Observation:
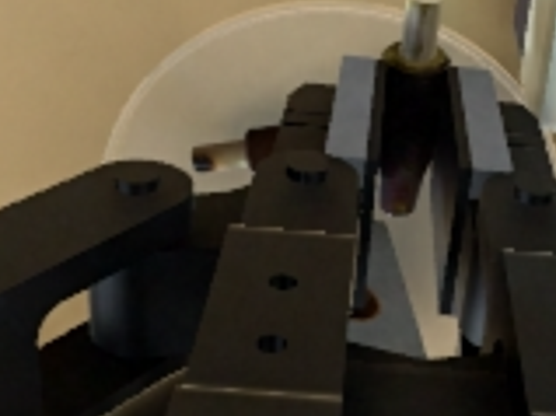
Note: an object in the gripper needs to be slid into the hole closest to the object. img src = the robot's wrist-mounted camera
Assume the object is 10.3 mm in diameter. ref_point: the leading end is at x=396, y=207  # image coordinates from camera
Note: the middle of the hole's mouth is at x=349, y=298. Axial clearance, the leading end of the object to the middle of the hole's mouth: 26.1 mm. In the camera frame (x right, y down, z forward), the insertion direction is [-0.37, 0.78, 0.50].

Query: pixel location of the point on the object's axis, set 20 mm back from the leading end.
x=410, y=103

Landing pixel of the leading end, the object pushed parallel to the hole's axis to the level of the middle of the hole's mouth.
x=344, y=321

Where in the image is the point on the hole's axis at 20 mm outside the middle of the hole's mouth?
x=388, y=214

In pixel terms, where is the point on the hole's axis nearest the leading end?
x=401, y=186

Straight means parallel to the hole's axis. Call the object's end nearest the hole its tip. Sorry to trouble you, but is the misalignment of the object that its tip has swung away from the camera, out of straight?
Yes

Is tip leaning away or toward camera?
away

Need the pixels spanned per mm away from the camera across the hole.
3.2

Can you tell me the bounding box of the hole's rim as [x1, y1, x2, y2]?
[321, 278, 377, 319]

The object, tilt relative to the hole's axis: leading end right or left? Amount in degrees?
14 deg right

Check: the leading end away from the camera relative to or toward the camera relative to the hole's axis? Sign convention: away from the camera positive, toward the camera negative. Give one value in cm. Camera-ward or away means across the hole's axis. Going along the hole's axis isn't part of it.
-0.7

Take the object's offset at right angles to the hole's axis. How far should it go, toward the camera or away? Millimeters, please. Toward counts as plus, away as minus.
-7 mm

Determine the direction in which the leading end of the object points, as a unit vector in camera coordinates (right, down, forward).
[-0.12, 0.81, 0.58]
